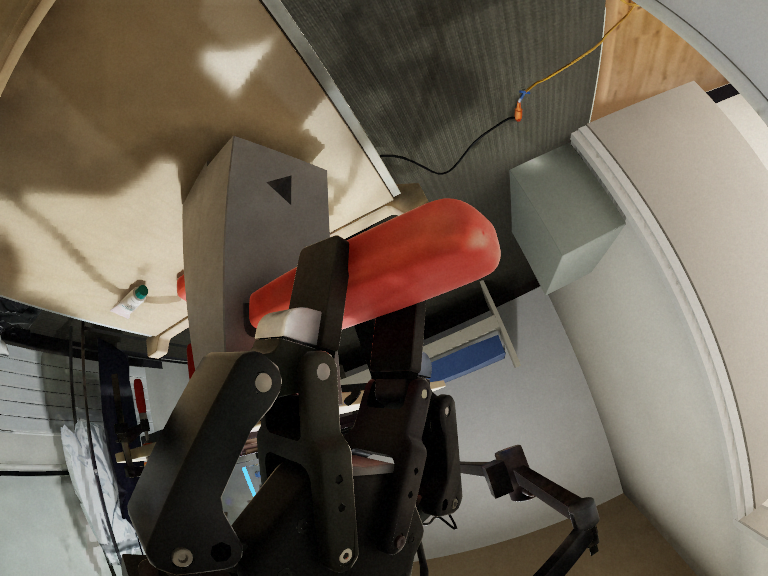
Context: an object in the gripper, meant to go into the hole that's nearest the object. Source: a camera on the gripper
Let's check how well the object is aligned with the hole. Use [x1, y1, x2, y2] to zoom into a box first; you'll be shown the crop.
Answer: [190, 80, 550, 440]
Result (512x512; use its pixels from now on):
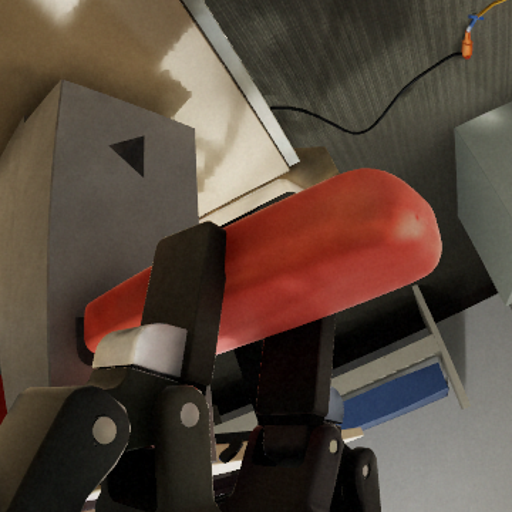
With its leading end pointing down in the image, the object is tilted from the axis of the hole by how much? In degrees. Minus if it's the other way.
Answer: +6.6
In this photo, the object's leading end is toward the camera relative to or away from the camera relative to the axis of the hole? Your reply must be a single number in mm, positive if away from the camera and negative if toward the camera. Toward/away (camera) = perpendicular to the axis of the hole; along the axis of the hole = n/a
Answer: -0.1
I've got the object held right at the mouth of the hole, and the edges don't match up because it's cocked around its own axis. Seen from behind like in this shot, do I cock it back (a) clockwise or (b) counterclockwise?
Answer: b
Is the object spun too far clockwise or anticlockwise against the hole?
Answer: clockwise
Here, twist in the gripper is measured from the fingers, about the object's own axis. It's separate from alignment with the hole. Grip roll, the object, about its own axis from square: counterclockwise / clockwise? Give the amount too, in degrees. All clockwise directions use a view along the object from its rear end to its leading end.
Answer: 7.4° counterclockwise
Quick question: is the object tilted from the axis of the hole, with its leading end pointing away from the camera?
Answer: No
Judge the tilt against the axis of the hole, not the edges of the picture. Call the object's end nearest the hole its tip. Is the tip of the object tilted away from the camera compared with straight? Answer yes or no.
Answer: no
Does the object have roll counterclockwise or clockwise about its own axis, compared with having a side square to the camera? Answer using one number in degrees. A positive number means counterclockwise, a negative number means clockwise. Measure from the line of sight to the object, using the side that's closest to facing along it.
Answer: -28.7
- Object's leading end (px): [138, 336]
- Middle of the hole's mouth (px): [135, 336]
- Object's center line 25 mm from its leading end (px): [183, 316]
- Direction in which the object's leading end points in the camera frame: [-0.75, 0.30, 0.58]
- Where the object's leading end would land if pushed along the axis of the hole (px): [135, 337]
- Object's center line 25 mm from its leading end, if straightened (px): [182, 326]
